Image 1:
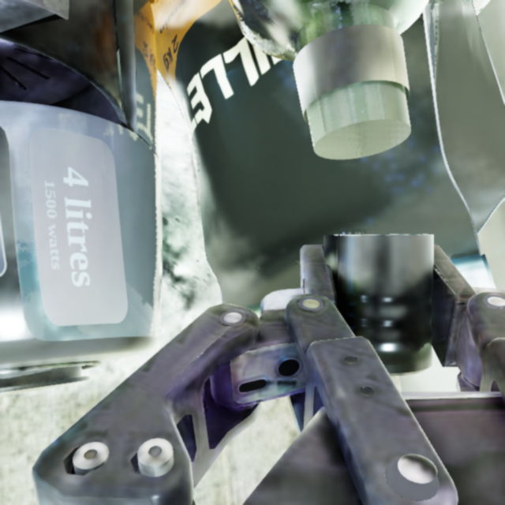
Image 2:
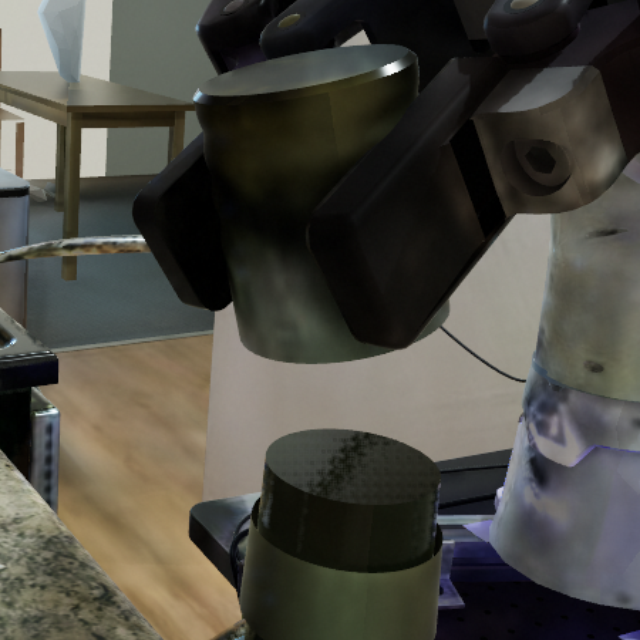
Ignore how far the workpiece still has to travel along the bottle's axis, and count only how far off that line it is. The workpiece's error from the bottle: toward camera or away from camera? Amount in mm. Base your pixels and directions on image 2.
Toward camera, 7 mm.
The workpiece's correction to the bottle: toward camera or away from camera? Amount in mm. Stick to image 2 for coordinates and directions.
Away from camera, 7 mm.
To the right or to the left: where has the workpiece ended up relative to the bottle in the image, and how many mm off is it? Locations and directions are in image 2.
To the left, 4 mm
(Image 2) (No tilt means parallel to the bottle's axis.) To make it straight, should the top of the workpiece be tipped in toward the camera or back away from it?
It should be tipped 6 degrees back away from the camera.
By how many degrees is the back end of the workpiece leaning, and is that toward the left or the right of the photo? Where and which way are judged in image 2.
14°, toward the left.
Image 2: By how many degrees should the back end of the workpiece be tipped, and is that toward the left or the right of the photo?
14°, toward the right.
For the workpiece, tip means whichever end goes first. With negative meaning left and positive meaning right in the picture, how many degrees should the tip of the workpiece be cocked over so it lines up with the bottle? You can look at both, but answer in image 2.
-14°
